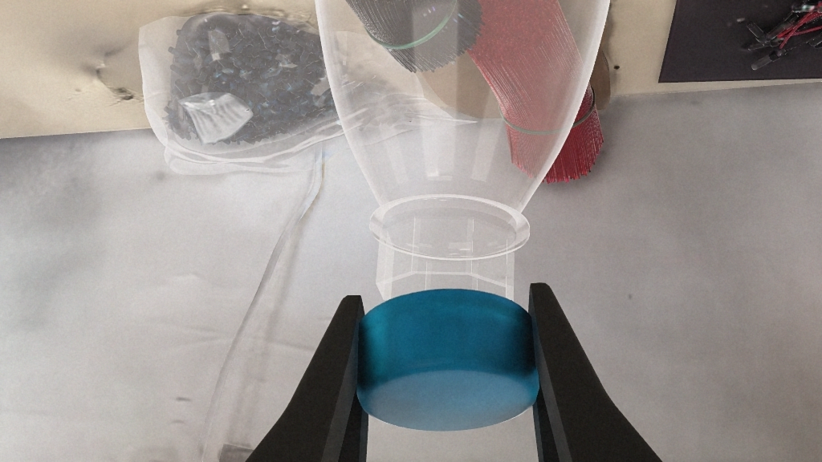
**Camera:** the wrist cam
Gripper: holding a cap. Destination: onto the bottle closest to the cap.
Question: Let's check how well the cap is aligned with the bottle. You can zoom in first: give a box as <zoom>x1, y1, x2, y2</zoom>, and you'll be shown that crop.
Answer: <zoom>290, 152, 600, 462</zoom>
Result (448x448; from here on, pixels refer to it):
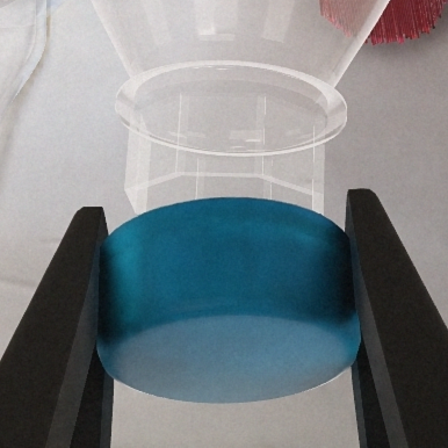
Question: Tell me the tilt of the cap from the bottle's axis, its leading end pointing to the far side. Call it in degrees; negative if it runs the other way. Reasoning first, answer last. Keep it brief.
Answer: Leading end at x=224, y=257
10 mm back along its center line: x=227, y=330
If it were straight, that would be at x=220, y=334
The difference has a component of 3.1 px to the near side
At about 1.62 px/mm, that's 3.1 / 1.62 = 1.9 mm
Its tail end leans asin(1.9 / 10) = 11° that way, so its leading end points to the far side
Answer: 11
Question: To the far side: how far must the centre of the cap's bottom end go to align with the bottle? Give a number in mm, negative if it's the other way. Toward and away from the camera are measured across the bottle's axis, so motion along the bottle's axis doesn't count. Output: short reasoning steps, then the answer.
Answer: Leading end at x=224, y=257, bottle at x=225, y=204
Gap along the axis ≈ 7.0 mm
Pushed straight on, it lands at x=227, y=205
Its miss has a component of 0.3 px to the far side
Scale that way ≈ 2.3 px/mm
Offset = 0.3 / 2.3 = 0.1 mm
Answer: -0.1
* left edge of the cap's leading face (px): x=97, y=259
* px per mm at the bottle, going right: 7.7
